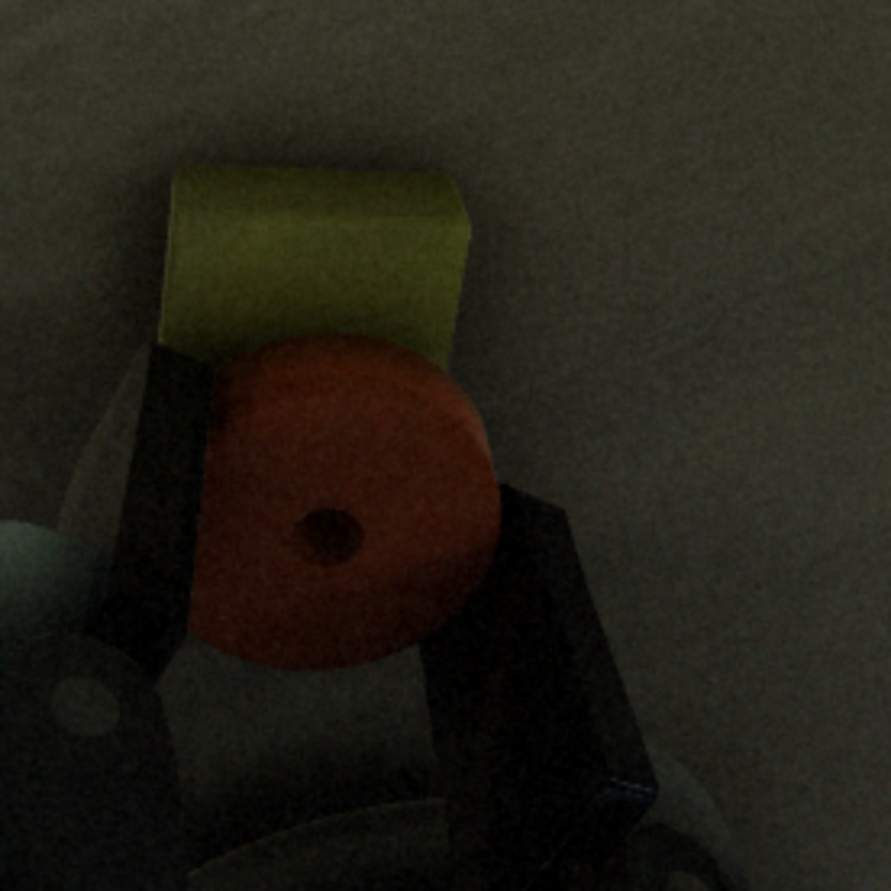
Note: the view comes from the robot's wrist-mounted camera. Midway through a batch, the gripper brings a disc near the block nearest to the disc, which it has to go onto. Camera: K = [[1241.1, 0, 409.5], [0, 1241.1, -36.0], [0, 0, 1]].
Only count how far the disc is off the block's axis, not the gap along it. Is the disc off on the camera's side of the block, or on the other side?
the other side
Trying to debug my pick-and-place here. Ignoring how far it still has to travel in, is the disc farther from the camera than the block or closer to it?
Farther
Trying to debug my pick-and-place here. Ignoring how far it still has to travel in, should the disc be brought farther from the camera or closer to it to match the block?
Closer
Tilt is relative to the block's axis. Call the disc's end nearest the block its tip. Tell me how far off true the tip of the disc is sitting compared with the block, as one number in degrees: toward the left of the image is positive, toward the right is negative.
-4°
